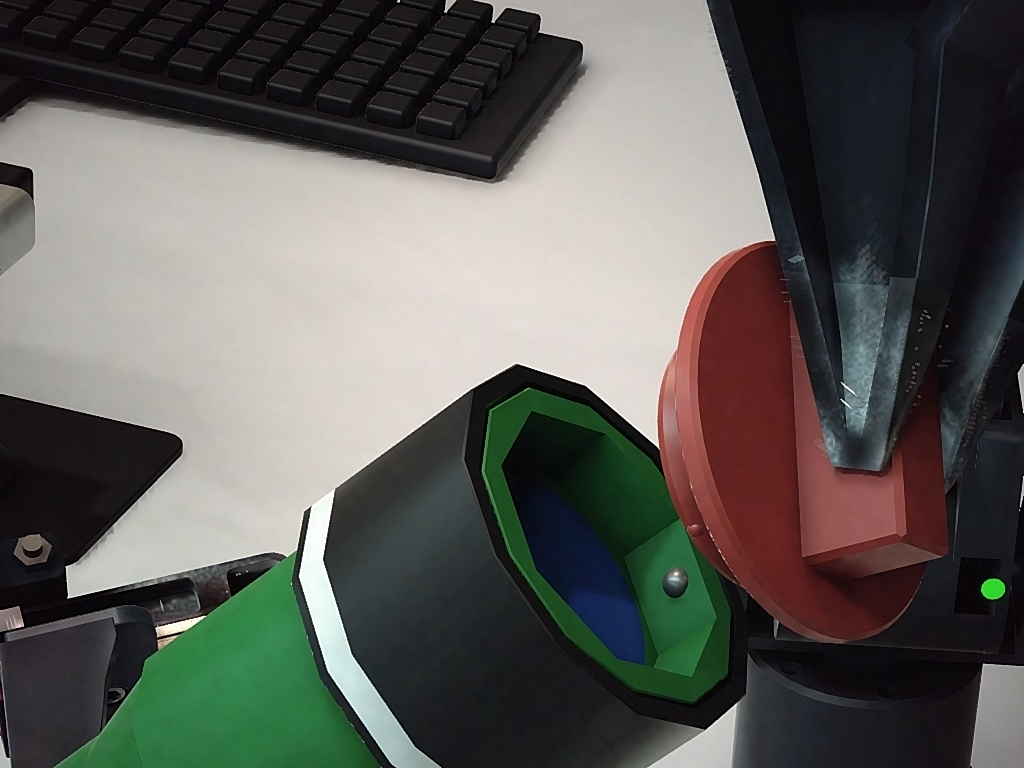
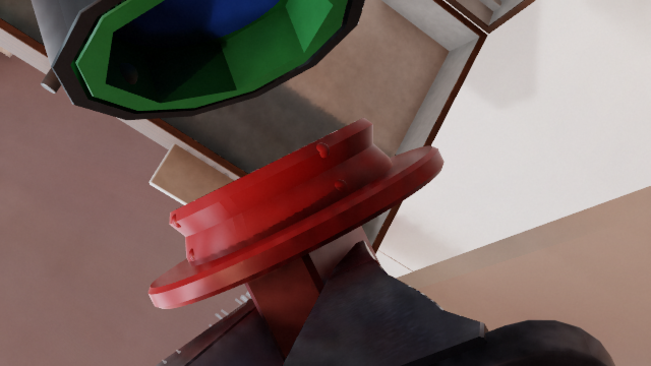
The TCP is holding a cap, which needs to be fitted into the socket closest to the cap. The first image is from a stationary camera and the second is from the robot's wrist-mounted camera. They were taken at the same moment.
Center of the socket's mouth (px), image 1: (611, 543)
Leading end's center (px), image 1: (742, 459)
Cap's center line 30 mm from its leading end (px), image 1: (913, 411)
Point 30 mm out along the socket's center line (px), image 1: (762, 439)
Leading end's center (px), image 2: (267, 164)
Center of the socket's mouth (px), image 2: (220, 44)
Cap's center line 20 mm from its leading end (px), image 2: (315, 261)
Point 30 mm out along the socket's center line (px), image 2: (272, 186)
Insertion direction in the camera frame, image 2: [-0.35, -0.90, 0.24]
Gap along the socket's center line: 25.6 mm
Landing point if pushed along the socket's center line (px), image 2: (223, 44)
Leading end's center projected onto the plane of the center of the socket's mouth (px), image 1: (613, 547)
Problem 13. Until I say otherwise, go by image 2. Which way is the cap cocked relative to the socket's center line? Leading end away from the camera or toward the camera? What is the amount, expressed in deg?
Toward, 17°
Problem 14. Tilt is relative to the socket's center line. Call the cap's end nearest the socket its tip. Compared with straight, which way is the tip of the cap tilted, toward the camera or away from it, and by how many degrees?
Toward the camera, 17°
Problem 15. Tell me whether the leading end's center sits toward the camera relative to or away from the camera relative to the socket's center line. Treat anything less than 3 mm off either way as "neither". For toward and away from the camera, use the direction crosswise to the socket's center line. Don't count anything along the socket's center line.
neither
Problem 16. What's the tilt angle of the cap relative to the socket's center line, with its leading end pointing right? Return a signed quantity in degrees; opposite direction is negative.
-6
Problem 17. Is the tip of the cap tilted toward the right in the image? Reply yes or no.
no
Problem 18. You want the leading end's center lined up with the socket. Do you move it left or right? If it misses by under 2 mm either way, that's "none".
none
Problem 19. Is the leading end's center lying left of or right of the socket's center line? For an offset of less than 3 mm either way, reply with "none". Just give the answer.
none
